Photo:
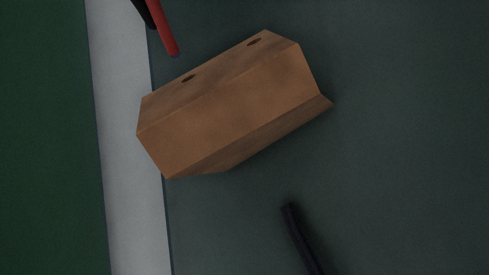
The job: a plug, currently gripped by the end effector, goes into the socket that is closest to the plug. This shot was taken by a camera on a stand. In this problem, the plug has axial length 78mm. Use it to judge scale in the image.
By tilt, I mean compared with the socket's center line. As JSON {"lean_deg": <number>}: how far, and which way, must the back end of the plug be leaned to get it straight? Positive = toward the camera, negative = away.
{"lean_deg": -19}
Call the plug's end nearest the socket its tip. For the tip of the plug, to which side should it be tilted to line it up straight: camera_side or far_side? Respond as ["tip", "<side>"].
["tip", "camera_side"]
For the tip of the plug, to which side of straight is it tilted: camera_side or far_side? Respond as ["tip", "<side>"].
["tip", "far_side"]
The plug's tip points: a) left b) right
a
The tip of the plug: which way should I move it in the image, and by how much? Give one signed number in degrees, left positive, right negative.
-3°
